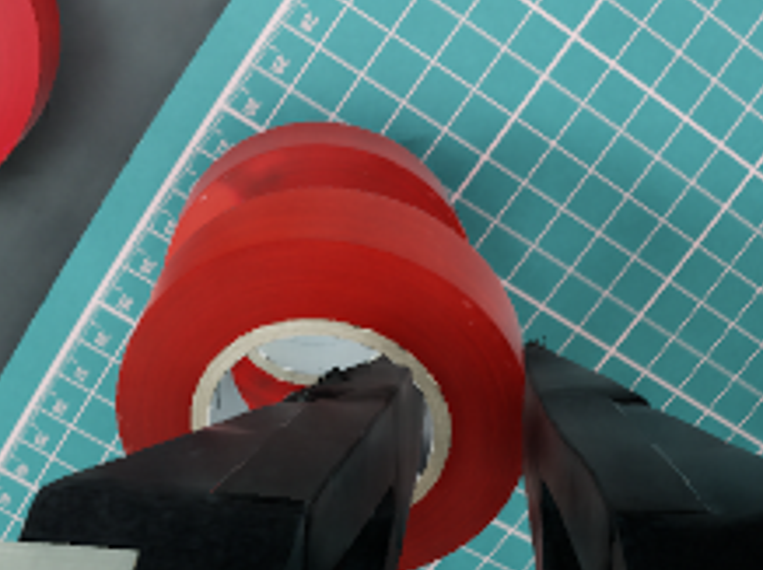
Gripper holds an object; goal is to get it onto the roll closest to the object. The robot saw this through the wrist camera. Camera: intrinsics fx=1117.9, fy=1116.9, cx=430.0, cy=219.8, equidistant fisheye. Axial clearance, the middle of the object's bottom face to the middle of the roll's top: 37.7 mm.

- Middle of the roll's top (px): (318, 301)
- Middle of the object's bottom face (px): (331, 362)
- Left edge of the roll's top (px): (158, 307)
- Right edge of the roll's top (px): (479, 293)
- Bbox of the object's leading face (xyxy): [144, 184, 523, 512]
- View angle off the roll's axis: 25 degrees
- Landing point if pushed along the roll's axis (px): (326, 268)
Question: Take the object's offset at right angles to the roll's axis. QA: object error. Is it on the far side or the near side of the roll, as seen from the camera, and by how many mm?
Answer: Near side, 6 mm
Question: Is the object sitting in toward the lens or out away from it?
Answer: in
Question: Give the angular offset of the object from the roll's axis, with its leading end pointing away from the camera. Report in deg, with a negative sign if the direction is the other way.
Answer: -4
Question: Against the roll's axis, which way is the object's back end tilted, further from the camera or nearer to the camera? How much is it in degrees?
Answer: 4 degrees further
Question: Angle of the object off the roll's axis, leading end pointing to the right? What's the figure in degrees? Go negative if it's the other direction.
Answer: +6
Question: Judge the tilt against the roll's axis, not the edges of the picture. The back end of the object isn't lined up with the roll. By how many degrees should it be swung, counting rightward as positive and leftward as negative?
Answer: +6°
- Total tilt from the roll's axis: 8 degrees
